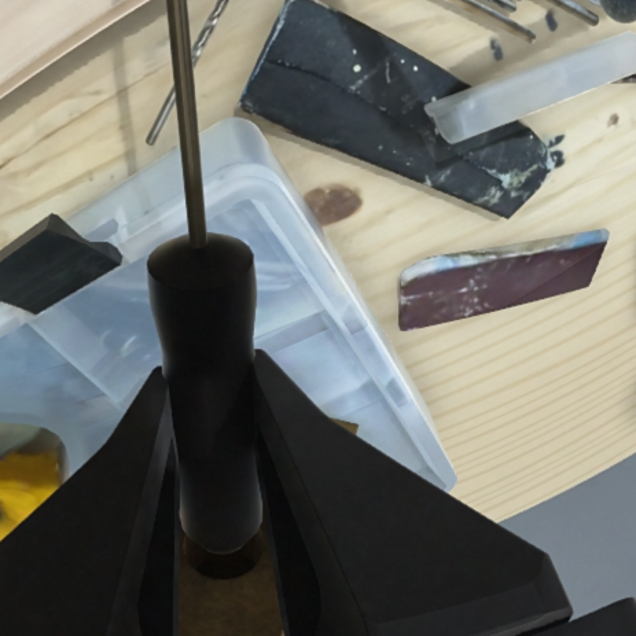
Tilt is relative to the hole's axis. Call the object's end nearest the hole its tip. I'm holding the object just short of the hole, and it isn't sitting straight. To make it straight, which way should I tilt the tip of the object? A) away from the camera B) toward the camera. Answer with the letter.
A
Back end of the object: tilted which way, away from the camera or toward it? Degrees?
Away from the camera, 3°
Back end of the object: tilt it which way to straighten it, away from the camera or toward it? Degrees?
Toward the camera, 3°
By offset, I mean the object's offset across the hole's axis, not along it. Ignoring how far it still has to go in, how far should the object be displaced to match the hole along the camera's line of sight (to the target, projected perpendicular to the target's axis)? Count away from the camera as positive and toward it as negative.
-1.6 mm
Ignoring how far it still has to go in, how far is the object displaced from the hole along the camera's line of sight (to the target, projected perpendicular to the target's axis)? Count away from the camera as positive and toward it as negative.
+1.6 mm
